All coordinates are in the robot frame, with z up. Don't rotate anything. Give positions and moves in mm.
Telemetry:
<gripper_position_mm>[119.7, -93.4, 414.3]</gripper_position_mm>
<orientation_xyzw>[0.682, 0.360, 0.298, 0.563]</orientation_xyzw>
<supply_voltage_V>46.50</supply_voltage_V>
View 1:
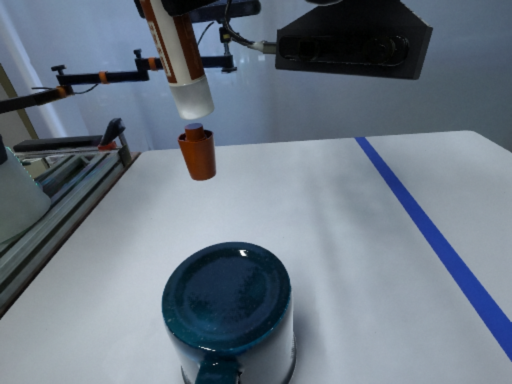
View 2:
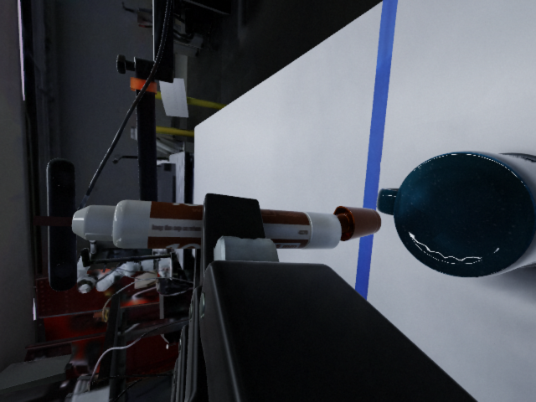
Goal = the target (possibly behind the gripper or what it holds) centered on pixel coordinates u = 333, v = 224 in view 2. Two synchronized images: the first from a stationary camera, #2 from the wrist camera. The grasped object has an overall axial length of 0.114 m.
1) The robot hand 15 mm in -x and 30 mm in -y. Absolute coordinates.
[104.7, -123.4, 414.3]

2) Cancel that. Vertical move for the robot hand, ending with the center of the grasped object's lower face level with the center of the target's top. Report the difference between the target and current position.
[0.0, 0.0, -5.7]

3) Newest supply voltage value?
46.50 V
